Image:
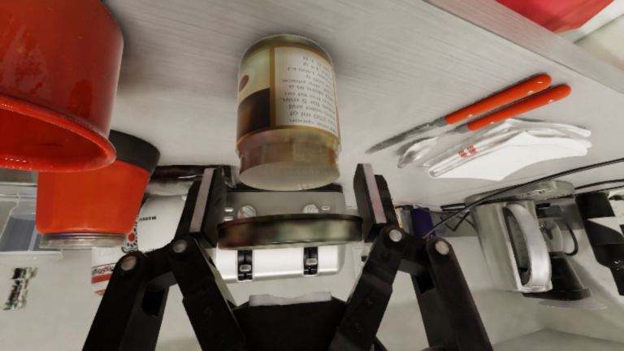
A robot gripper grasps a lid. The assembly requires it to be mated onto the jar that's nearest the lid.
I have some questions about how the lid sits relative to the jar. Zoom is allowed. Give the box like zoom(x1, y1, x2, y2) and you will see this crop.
zoom(110, 40, 360, 290)
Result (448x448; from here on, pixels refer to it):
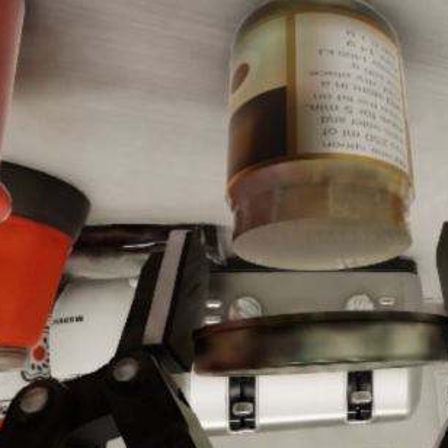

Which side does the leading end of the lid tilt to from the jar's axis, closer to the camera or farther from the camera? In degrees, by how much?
0.5° closer

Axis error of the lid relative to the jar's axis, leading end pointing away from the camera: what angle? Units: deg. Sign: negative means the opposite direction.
-0.5

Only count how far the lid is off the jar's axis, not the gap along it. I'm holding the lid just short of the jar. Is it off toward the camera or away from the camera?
It's off toward the camera.

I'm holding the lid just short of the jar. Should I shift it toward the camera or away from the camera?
I should shift it away from the camera.
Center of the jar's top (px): (323, 248)
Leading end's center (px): (325, 329)
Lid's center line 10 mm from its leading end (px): (326, 364)
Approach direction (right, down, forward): [-0.06, -0.95, 0.30]
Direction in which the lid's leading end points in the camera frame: [-0.06, -0.96, 0.29]
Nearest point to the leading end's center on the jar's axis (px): (326, 339)
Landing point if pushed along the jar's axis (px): (322, 222)
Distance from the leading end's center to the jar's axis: 29.1 mm
